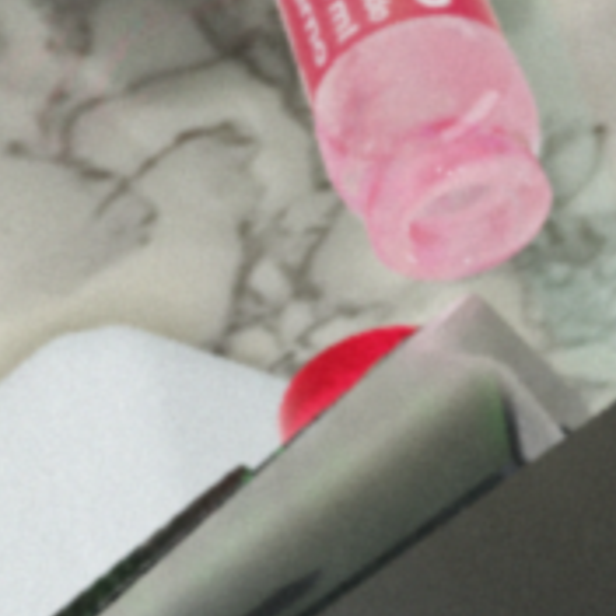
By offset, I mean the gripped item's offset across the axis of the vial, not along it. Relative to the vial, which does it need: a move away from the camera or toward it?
away
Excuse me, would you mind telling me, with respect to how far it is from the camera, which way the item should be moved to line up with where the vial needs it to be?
Farther from the camera
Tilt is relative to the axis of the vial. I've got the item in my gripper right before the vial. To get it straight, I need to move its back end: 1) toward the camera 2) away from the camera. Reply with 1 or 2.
2
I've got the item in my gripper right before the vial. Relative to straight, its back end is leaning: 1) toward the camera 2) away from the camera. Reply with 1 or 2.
1
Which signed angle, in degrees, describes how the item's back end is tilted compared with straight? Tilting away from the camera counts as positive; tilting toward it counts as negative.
-15°
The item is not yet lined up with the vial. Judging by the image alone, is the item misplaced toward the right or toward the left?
Toward the left
